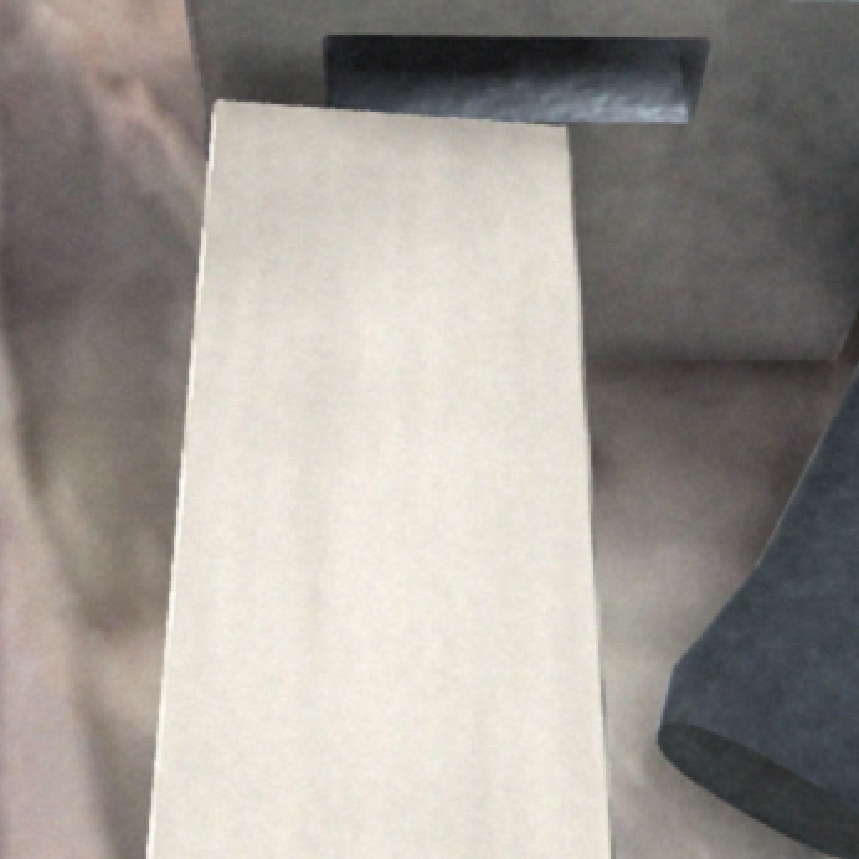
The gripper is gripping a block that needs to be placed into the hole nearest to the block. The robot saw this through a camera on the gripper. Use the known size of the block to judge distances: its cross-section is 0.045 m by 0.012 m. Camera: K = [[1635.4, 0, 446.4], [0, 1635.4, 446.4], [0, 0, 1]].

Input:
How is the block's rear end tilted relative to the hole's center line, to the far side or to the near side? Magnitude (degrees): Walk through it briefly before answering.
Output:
If it were straight, the block would be seen about 48° from end-on
It's seen about 48° from end-on
Its rear end leans 48 - 48 = 0°
Final answer: 0°
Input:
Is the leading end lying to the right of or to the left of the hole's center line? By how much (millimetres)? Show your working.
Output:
Leading end at [390, 142], hole at [513, 80]
Gap along the axis ≈ 5.4 mm
Pushed straight in, it lands at [390, 110]
Its miss has a component of 124.1 px left
Scale that way ≈ 7.75 px/mm
Offset = 124.1 / 7.75 = 16.0 mm
Final answer: 16.0 mm left
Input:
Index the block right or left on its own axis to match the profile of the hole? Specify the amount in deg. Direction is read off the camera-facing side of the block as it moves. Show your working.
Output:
Across its leading end, its midline runs from [213, 129] to [562, 154]
Matched to the hole, that would run from [214, 139] to [564, 144]
So it's rolled about 5° right
Final answer: 5° left
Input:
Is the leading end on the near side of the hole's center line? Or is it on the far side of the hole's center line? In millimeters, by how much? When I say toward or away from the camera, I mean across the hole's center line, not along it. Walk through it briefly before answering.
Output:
Leading end at [390, 142], hole at [513, 80]
Gap along the axis ≈ 5.4 mm
Pushed straight in, it lands at [390, 110]
Its miss has a component of 27.5 px to the far side
Scale that way ≈ 5.43 px/mm
Offset = 27.5 / 5.43 = 5.1 mm
Final answer: 5.1 mm to the far side
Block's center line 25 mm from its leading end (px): [388, 299]
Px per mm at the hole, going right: 7.8
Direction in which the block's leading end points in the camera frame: [-0.01, -0.86, 0.52]
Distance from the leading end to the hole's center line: 16.8 mm
